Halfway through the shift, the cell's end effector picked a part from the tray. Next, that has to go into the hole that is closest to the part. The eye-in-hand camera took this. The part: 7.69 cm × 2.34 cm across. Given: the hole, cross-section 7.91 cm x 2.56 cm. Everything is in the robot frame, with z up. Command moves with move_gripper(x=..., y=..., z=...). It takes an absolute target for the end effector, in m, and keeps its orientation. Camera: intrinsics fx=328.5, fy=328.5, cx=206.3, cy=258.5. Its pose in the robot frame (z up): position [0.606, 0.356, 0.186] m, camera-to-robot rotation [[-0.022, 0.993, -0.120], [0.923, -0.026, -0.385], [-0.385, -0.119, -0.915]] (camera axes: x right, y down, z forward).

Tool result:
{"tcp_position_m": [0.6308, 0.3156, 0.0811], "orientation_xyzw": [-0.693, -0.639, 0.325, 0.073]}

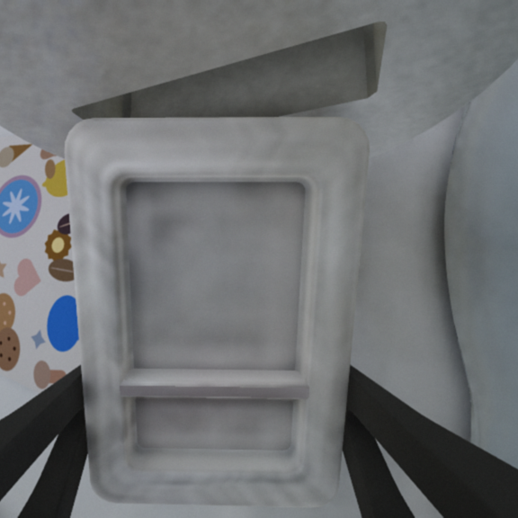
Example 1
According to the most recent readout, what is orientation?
[-0.693, -0.639, 0.325, 0.073]
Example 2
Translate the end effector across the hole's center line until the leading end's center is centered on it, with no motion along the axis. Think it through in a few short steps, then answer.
Now at [0.6308, 0.3156, 0.0811]
Move by [0.0000, 0.0013, 0.0024]
x: 0.6308 + 0.0000 = 0.6308
y: 0.3156 + 0.0013 = 0.3169
z: 0.0811 + 0.0024 = 0.0835
Answer: move_gripper(x=0.6308, y=0.3169, z=0.0835)
